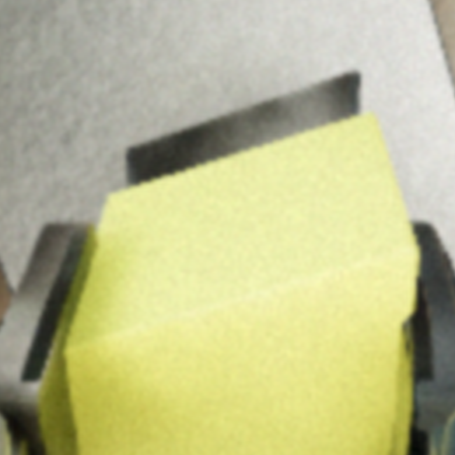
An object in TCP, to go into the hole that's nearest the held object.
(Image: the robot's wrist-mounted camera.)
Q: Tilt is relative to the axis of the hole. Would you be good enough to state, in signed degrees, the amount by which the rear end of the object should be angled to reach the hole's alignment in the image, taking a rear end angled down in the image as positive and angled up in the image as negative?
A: -11°
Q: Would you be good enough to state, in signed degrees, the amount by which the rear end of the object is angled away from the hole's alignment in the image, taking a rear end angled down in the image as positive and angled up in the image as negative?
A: +11°
